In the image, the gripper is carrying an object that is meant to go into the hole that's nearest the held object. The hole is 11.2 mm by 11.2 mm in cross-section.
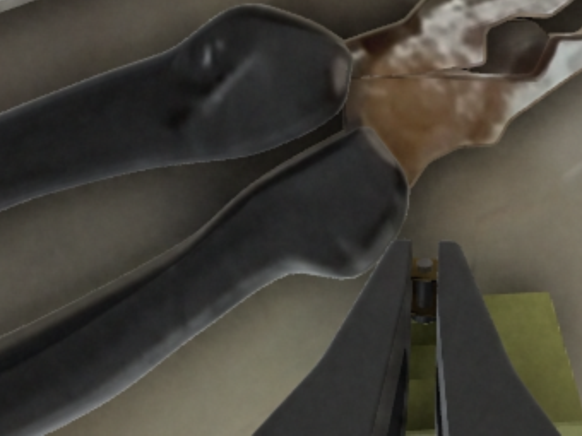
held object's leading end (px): [425, 318]
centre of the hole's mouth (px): [426, 349]
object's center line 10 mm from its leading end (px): [424, 263]
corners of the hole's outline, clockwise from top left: [393, 324], [454, 320], [461, 376], [395, 380]
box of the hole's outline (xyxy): [393, 320, 461, 380]
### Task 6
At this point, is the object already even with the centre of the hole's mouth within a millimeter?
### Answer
no
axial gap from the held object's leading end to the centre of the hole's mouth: 11.5 mm
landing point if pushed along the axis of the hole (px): [425, 366]
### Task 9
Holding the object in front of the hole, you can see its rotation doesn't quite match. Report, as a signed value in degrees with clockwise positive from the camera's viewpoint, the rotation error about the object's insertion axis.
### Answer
+10 degrees
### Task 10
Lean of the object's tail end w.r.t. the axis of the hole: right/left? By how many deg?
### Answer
0°
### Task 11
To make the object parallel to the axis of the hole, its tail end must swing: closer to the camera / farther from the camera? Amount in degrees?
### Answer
closer, 13°
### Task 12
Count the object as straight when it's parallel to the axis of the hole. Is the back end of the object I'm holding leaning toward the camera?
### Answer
No.
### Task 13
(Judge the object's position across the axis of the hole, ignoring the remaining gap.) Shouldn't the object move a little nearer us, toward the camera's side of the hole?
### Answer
No
